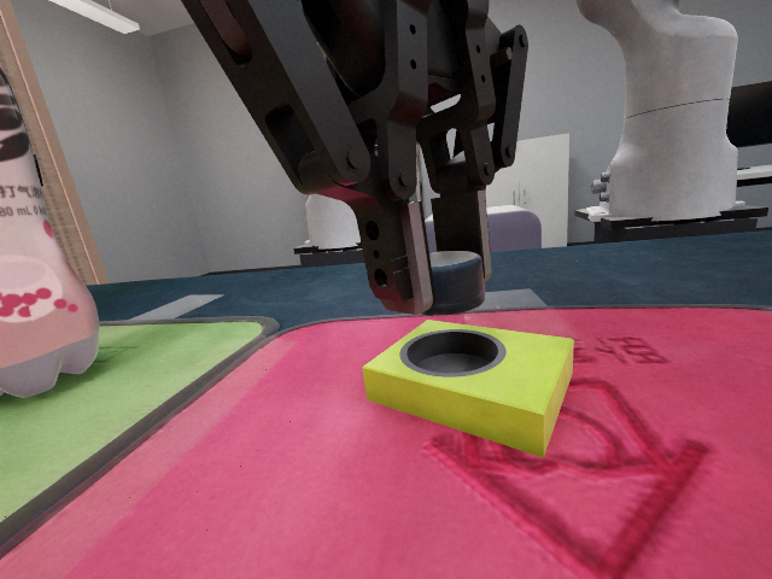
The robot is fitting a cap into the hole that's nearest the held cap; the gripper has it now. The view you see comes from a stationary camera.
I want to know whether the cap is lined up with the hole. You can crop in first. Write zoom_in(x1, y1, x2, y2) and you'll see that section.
zoom_in(380, 250, 560, 430)
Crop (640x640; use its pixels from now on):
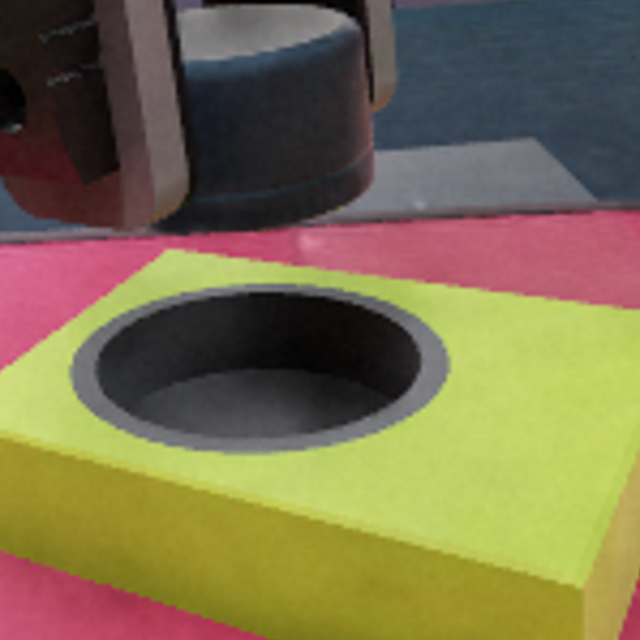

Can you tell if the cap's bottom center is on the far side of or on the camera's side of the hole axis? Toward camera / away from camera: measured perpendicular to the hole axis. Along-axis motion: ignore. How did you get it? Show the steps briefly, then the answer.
Bottom at (228, 184), hole at (253, 356)
Gap along the axis ≈ 18.5 mm
Pushed straight in, it lands at (240, 335)
Its miss has a component of 21.7 px away from the camera
Scale that way ≈ 3.9 px/mm
Offset = 21.7 / 3.9 = 5.6 mm
Final answer: Far side
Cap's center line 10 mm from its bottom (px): (220, 98)
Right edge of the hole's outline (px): (419, 349)
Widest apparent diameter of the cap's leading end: 289 px
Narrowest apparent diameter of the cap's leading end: 92 px
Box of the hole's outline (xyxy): [95, 292, 420, 438]
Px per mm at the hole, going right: 9.1
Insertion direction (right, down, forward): [0.12, 0.96, 0.27]
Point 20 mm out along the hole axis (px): (240, 187)
